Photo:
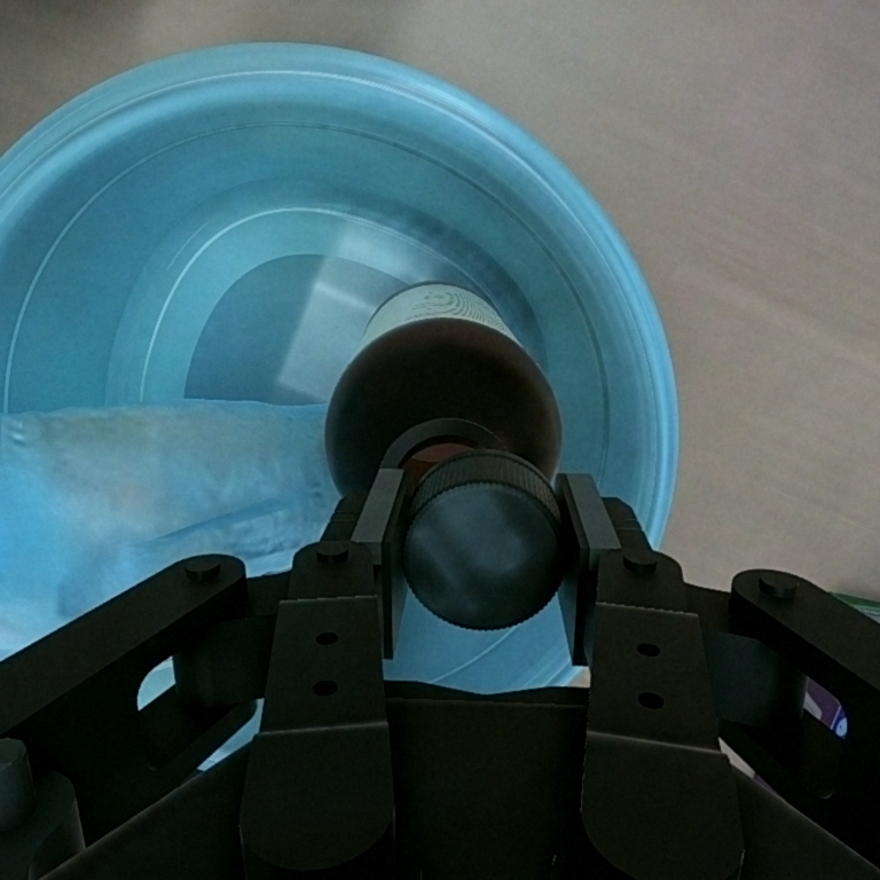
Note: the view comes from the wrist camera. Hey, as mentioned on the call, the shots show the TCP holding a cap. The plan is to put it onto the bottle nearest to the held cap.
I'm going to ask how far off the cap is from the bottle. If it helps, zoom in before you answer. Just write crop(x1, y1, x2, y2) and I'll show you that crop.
crop(310, 340, 610, 640)
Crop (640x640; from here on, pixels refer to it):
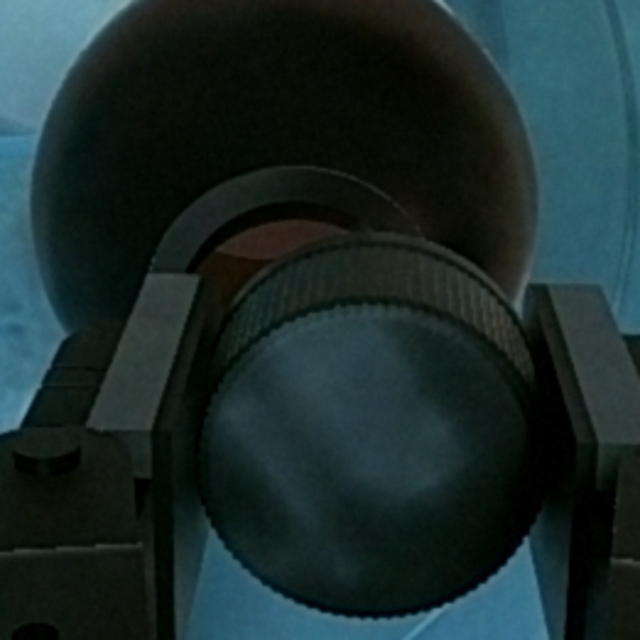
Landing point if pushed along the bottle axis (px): (356, 304)
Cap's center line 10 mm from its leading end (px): (370, 431)
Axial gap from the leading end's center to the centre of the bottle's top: 22.6 mm
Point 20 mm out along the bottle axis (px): (298, 385)
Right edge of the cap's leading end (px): (536, 371)
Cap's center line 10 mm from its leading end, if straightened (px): (379, 431)
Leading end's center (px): (371, 387)
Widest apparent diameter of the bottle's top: 300 px
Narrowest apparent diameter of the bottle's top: 279 px
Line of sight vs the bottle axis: 20 degrees

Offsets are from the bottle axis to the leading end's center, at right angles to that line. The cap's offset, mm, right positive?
6.8 mm

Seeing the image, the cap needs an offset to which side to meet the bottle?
The left
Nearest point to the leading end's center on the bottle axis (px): (299, 395)
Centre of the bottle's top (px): (293, 312)

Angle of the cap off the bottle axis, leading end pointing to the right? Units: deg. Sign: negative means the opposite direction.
4

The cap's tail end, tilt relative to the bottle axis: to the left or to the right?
Left
